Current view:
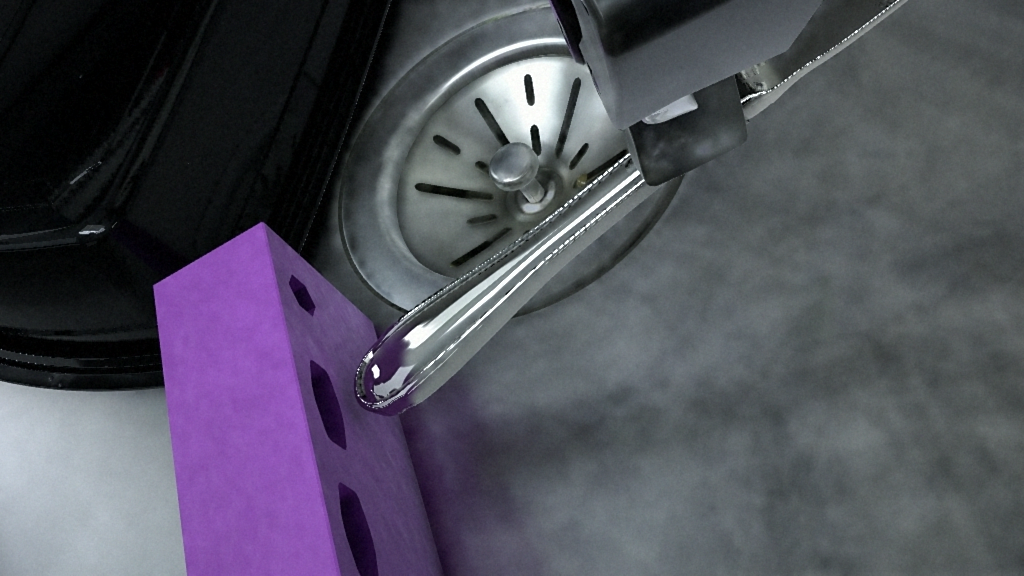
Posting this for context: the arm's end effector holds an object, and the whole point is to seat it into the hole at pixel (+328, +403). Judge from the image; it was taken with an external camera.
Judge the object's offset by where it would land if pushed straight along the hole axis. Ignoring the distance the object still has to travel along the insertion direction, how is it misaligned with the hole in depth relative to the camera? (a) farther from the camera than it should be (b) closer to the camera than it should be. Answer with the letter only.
a
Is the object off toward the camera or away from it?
away
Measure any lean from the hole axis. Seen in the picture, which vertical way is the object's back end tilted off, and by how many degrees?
Up, 9°
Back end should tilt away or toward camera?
away
